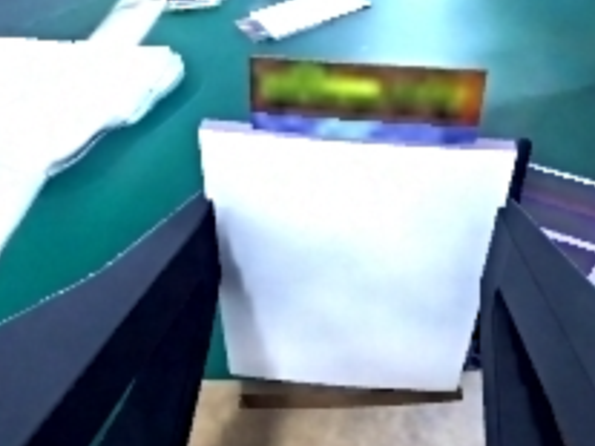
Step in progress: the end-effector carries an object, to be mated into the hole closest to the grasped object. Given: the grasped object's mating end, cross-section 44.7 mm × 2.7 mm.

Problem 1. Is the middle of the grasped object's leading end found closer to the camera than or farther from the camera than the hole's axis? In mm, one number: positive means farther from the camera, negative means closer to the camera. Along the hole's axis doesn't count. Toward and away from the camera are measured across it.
+0.4

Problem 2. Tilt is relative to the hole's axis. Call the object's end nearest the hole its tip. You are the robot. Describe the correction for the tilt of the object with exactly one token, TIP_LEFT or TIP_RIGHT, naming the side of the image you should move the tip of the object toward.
TIP_RIGHT

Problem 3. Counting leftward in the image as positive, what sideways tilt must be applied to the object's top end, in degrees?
9.7°

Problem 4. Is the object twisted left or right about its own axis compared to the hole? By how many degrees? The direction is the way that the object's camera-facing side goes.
0.2 degrees left

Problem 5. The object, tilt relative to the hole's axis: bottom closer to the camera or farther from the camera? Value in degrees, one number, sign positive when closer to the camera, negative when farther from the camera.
-8.8

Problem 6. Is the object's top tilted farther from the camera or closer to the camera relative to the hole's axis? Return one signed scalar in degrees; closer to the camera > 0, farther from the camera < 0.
+8.8

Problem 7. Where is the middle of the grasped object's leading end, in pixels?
(342, 380)

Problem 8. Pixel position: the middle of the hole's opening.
(348, 400)

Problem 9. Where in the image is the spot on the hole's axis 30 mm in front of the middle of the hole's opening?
(322, 303)

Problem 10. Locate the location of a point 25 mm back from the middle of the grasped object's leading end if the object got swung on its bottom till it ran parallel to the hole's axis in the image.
(320, 296)

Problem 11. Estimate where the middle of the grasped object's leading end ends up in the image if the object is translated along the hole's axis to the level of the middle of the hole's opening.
(348, 399)

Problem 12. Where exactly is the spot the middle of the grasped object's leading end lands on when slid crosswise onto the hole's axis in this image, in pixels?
(343, 381)
